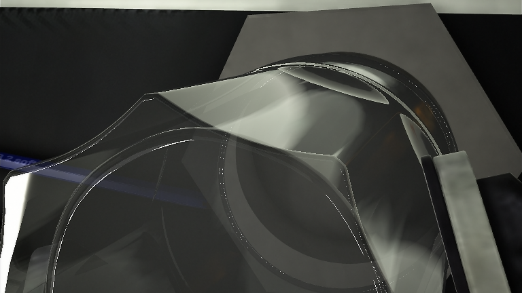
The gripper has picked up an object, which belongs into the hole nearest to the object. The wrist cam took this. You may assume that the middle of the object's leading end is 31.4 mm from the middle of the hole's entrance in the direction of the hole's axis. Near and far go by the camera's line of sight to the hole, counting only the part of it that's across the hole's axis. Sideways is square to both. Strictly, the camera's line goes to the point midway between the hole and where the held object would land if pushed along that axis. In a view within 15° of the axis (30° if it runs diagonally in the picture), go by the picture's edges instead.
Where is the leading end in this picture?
(332, 177)
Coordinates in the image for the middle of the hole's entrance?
(340, 162)
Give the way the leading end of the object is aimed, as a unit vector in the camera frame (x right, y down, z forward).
[0.28, -0.12, 0.95]
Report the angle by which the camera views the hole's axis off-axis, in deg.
17°
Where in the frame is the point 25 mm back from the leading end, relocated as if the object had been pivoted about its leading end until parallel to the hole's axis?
(320, 202)
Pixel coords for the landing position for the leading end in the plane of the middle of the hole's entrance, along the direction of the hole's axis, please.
(344, 152)
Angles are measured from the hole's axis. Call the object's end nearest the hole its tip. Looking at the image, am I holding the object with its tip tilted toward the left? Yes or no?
No
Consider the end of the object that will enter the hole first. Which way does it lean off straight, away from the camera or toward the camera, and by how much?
Away from the camera, 6°
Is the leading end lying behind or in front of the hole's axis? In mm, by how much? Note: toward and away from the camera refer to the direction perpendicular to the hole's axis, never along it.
In front, 4.0 mm
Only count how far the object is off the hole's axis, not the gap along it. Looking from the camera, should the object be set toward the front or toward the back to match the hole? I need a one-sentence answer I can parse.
It should be set toward the back.
